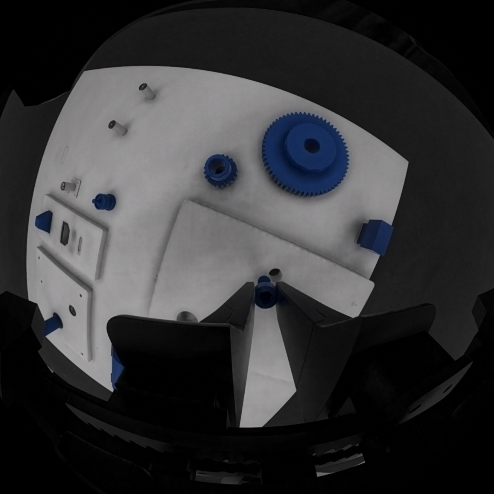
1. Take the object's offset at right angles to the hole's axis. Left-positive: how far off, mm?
8 mm

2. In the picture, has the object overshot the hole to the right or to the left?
It has overshot to the left.

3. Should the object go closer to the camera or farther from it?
Closer

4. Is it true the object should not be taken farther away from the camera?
Yes
